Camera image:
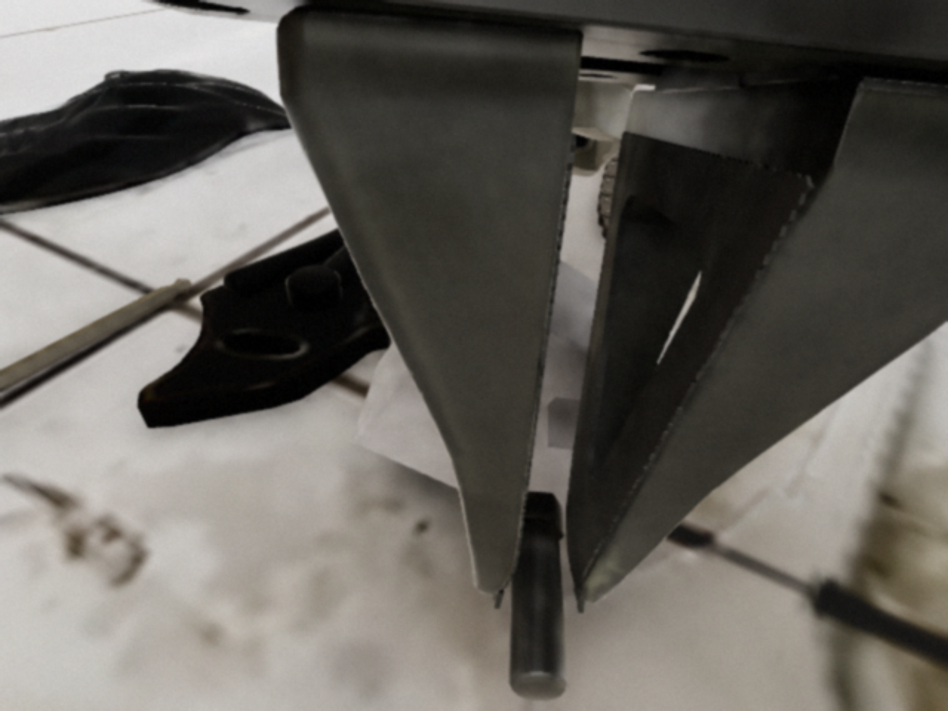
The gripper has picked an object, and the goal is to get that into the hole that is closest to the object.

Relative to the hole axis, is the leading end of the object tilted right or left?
Left
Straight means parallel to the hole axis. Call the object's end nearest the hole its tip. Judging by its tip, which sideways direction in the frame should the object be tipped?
Right
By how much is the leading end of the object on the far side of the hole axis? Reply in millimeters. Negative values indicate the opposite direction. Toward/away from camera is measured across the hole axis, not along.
+3
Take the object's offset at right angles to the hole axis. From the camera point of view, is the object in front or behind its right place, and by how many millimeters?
Behind, 3 mm
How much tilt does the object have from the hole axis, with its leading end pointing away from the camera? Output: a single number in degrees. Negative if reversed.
+4
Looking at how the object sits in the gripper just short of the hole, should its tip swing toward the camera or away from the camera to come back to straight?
Its tip should swing 4° toward the camera.
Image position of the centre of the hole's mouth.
[573, 425]
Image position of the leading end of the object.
[534, 505]
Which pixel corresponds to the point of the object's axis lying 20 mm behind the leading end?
[536, 610]
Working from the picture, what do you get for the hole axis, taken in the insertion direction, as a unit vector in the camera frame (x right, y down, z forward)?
[0.10, -0.65, 0.75]
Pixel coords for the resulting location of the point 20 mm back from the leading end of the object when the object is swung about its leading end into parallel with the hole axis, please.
[532, 614]
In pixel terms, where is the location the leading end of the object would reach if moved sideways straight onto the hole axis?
[577, 496]
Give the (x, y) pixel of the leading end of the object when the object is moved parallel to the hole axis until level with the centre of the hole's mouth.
[535, 436]
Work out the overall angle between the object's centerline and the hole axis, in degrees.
4
